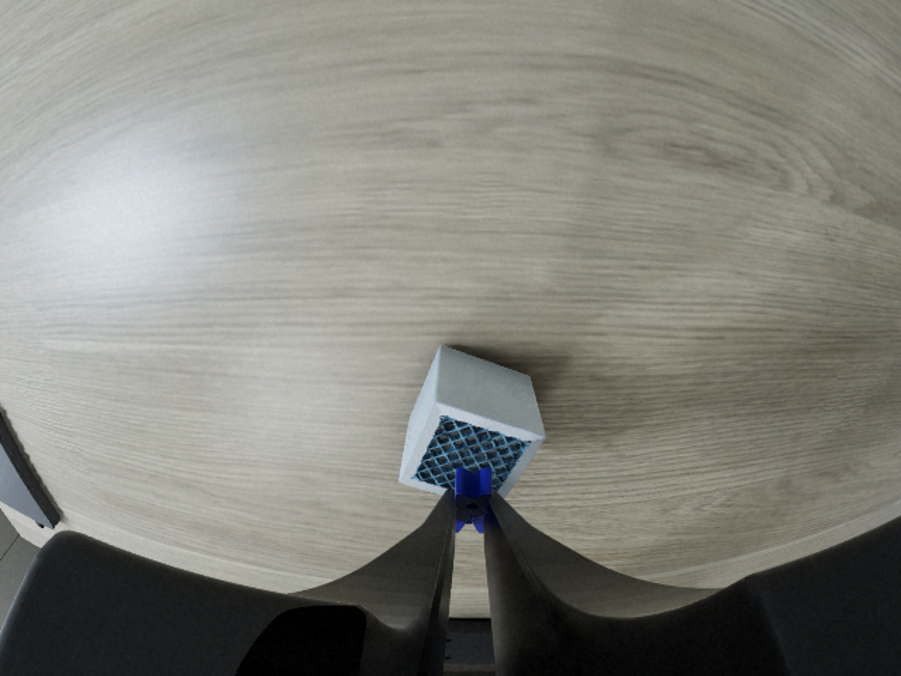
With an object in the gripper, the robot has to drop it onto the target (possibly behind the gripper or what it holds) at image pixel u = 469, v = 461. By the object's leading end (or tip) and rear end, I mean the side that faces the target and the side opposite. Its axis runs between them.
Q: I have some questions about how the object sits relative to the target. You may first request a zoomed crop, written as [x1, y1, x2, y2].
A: [330, 300, 590, 560]
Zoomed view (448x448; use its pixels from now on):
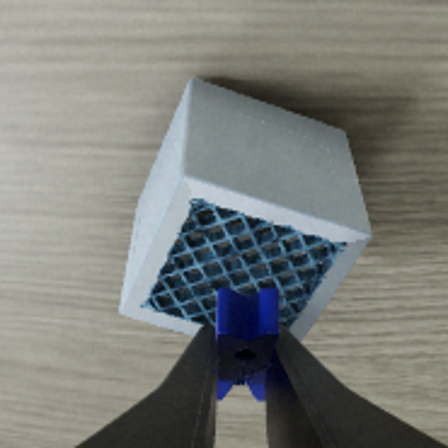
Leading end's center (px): (241, 331)
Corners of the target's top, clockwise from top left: (180, 171), (376, 233), (289, 361), (116, 314)
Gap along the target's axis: 14.7 mm
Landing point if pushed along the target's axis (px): (240, 277)
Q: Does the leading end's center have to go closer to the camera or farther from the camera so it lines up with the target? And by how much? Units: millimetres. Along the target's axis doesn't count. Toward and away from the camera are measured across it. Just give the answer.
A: 0.3 mm farther
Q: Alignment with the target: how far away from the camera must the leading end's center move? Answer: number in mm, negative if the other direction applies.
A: 0.3
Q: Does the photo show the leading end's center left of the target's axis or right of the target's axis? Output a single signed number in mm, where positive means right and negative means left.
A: 0.0
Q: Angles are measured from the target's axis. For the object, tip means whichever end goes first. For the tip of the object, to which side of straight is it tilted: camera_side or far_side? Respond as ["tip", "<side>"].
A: ["tip", "camera_side"]
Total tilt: 24.4 deg
